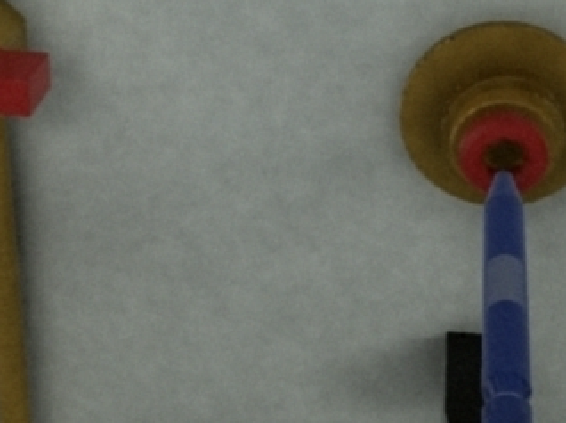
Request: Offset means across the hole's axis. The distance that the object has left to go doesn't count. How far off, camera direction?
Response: 1 mm too close to the camera.
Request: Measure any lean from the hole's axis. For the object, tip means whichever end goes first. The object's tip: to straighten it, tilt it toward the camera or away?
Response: Away, by 5°.
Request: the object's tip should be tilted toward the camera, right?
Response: no
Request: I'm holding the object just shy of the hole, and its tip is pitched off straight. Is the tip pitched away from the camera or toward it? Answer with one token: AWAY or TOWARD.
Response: TOWARD
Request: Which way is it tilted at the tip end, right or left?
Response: right
